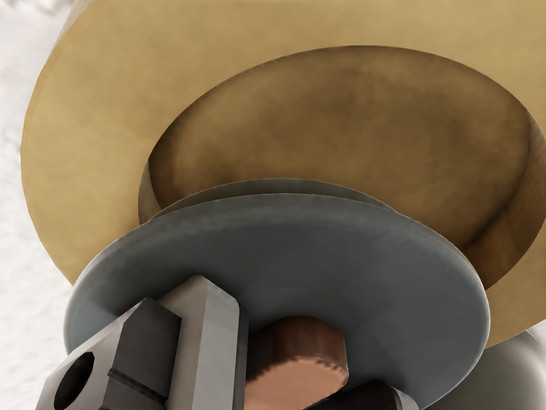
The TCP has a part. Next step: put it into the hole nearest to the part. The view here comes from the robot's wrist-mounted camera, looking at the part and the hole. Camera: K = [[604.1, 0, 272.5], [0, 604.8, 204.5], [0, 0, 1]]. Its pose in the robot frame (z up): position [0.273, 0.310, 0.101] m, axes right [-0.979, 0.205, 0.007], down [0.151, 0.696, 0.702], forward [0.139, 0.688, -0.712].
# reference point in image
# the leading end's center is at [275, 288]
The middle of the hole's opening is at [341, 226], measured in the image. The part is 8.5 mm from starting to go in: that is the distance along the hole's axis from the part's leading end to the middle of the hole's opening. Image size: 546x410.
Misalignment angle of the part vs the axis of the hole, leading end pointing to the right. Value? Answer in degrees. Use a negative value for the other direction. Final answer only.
-1.0
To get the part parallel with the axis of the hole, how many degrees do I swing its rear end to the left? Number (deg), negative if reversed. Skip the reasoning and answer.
1.0
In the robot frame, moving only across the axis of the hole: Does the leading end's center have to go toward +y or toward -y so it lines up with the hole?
-y
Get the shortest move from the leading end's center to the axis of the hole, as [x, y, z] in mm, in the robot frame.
[-11.9, -3.2, 0.0]
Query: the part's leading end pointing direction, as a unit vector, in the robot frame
[0.02, -0.02, -1.00]
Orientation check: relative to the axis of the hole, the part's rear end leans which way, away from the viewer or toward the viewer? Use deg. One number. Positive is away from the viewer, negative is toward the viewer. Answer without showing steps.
0.9
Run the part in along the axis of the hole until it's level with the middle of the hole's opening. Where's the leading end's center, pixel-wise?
[274, 248]
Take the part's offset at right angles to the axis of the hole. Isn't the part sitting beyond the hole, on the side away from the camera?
Yes
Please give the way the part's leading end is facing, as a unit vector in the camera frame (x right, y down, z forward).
[-0.03, -0.71, 0.70]
